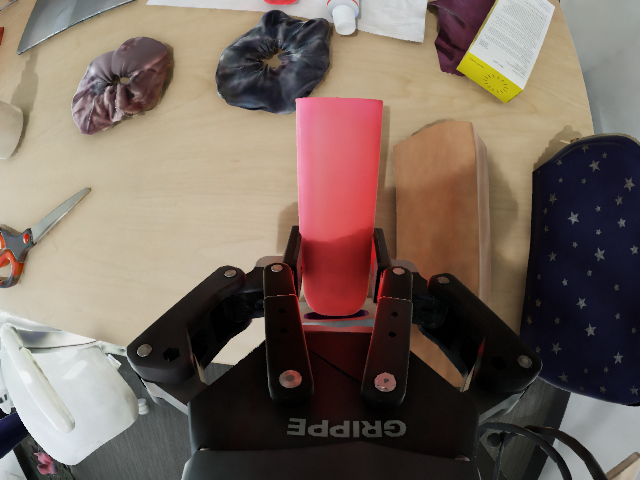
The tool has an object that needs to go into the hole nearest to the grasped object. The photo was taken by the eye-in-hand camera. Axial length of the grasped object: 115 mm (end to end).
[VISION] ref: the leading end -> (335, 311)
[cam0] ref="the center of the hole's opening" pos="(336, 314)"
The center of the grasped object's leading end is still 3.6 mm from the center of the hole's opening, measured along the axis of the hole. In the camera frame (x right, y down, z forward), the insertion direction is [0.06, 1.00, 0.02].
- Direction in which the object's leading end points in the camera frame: [-0.01, 0.94, 0.34]

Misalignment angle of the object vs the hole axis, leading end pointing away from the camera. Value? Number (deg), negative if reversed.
19

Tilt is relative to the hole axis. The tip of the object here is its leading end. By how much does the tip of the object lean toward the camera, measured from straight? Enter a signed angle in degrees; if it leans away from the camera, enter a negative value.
-19°
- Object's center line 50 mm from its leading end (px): (338, 229)

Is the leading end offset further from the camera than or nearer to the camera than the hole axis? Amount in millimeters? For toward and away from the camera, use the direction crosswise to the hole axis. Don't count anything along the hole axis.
Hard to tell from this view: somewhere between 11.0 mm nearer and 1.0 mm nearer. I'd look again from closer, or from another side.
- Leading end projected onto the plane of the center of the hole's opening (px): (336, 317)

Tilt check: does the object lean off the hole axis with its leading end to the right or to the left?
Left
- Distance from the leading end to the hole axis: 6.5 mm
